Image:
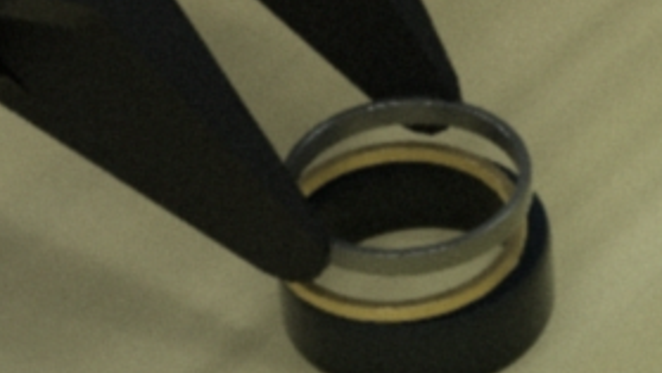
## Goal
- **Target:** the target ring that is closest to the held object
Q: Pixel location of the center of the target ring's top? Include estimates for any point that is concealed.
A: [397, 221]

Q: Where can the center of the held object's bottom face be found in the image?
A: [407, 196]

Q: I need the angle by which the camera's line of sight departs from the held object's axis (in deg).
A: 51°

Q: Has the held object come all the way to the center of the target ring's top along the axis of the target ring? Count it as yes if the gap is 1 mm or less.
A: No

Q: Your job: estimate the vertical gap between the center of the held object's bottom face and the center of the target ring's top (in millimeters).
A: 2.8 mm

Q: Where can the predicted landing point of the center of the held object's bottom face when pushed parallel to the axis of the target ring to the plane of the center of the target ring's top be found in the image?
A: [409, 222]

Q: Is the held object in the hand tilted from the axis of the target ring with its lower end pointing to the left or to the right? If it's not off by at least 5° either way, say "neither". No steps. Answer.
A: neither

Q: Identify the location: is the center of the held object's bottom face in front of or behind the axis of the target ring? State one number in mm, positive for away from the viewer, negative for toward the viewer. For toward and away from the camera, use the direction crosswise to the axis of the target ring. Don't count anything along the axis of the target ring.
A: -0.3
